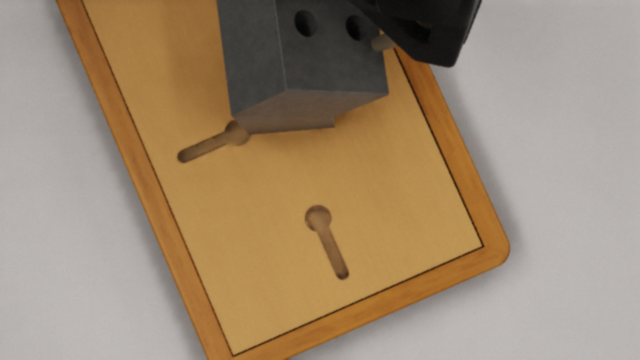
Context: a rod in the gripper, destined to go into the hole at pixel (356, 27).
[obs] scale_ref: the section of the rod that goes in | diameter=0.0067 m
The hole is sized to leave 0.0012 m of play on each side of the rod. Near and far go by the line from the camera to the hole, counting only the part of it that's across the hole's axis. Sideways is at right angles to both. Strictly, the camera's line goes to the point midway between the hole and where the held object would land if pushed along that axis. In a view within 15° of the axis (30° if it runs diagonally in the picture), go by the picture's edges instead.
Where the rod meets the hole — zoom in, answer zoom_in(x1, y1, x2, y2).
zoom_in(310, 0, 420, 110)
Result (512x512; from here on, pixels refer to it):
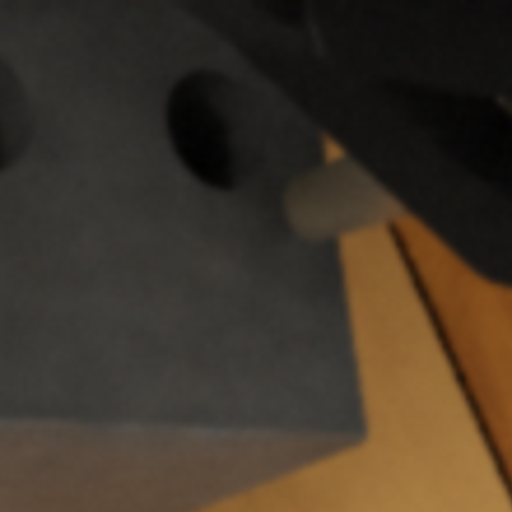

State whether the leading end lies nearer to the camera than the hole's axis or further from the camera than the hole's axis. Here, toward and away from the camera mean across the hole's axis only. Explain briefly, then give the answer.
Leading end at [310, 207], hole at [217, 129]
Gap along the axis ≈ 3.6 mm
Pushed straight in, it lands at [278, 222]
Its miss has a component of 16.7 px further from the camera
Scale that way ≈ 10.07 px/mm
Offset = 16.7 / 10.07 = 1.7 mm
Answer: further

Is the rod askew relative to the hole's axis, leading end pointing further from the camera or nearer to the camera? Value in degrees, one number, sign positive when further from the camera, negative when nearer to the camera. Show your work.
Leading end at [310, 207]
10 mm back along its center line: [398, 176]
If it were straight, that would be at [400, 165]
The difference has a component of 6.3 px nearer to the camera
At about 10.1 px/mm, that's 6.3 / 10.1 = 0.6 mm
Its rear end leans asin(0.6 / 10) = 3° that way, so its leading end points further from the camera
Answer: +3
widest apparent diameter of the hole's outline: 127 px
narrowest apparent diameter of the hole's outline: 92 px
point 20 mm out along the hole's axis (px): [397, 41]
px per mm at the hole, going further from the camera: 10.1
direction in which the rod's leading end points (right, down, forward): [-0.58, 0.13, 0.80]
